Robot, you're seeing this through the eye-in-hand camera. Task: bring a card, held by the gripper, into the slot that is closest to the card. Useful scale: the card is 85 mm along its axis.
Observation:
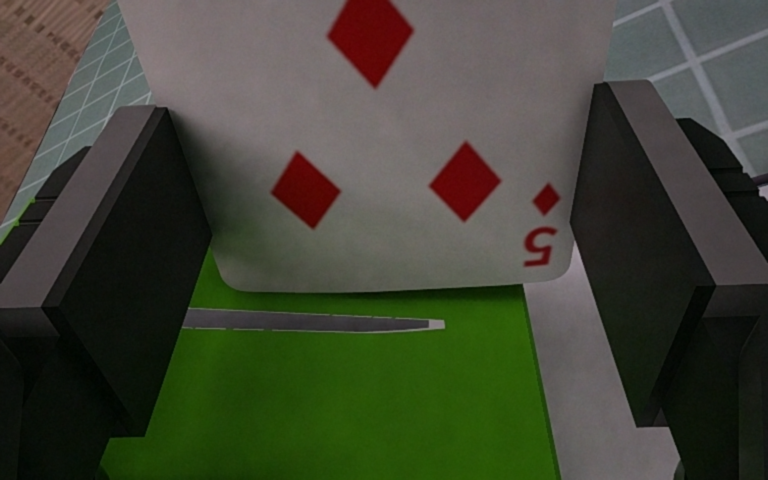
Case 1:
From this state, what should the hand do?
Swing the card's rear end 8° right, pivoting on its leading end. Move the card 23 mm left and 3 mm closer to the camera. Then slide it straight in.
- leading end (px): (393, 287)
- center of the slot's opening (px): (247, 320)
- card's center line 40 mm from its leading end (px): (371, 52)
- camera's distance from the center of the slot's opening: 9.8 cm
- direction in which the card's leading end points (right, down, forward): [0.07, 0.74, 0.67]
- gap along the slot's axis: 3 mm
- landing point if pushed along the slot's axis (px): (391, 301)
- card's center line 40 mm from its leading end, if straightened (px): (419, 55)
